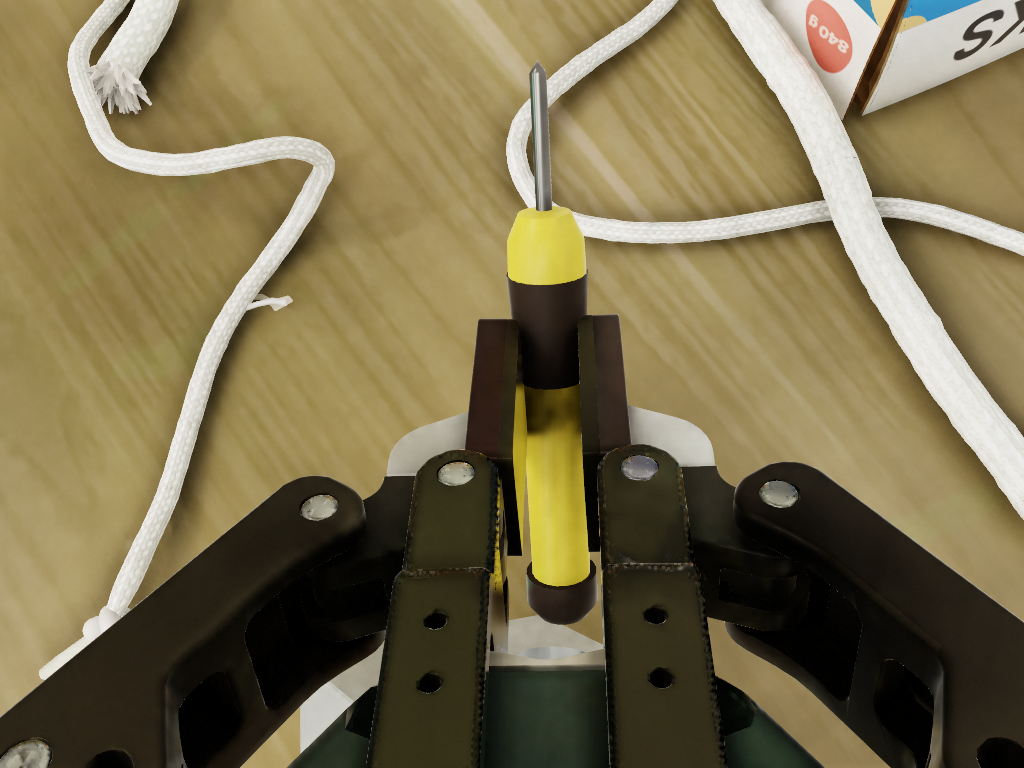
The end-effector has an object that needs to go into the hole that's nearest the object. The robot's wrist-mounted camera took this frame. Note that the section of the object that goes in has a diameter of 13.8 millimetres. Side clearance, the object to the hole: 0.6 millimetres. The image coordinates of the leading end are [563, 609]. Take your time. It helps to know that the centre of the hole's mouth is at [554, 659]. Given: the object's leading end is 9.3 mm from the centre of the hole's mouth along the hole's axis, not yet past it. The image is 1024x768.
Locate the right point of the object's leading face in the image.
[593, 609]
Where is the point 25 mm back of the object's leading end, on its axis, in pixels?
[557, 497]
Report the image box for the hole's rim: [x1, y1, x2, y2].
[515, 646, 593, 673]
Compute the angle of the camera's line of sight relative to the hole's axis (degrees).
70°
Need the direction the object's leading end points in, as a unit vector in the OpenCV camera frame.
[0.06, 0.92, 0.38]
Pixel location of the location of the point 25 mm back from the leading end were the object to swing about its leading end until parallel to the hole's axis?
[565, 484]
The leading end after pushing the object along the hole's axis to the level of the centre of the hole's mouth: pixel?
[562, 656]
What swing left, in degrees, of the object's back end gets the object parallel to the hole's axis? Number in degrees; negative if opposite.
-3
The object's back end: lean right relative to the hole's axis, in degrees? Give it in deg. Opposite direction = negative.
-3
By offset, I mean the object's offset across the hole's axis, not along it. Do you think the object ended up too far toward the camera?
No
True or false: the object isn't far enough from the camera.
False
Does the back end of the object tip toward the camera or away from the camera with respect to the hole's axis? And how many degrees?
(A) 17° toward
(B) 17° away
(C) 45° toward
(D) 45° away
A
